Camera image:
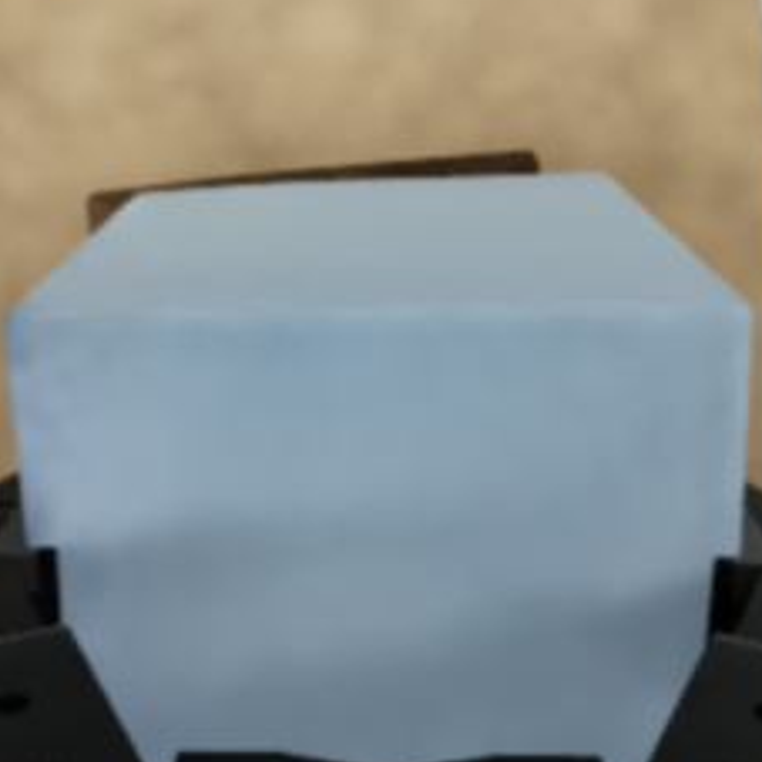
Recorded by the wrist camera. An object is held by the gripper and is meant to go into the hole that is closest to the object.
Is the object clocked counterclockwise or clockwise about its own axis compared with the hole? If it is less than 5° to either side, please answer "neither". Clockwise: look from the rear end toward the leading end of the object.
neither

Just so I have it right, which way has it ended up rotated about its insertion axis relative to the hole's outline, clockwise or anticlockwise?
Clockwise

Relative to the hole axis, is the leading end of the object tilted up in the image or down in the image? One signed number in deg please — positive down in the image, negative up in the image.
-15.1

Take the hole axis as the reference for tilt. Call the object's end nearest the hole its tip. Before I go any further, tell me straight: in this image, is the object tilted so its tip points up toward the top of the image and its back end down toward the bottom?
Yes

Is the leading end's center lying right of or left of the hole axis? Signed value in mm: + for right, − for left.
7.5

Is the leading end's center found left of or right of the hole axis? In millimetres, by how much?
Right, 7.5 mm

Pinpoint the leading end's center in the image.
x=376, y=411

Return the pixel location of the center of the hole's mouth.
x=331, y=402

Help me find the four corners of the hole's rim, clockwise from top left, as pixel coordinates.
x=85, y=185, x=538, y=149, x=574, y=616, x=122, y=651

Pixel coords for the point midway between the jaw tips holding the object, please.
x=381, y=508

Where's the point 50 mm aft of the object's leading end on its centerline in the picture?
x=379, y=559

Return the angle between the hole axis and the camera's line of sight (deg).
4.7°

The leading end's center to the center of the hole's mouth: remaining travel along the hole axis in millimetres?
Unclear when looking along the axis: probably 11 to 32 mm. A side view would settle it.

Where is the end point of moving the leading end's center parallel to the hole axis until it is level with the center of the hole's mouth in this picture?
x=376, y=404

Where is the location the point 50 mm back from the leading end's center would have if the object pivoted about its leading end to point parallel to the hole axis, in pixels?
x=375, y=446

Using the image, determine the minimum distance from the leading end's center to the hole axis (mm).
7.5 mm
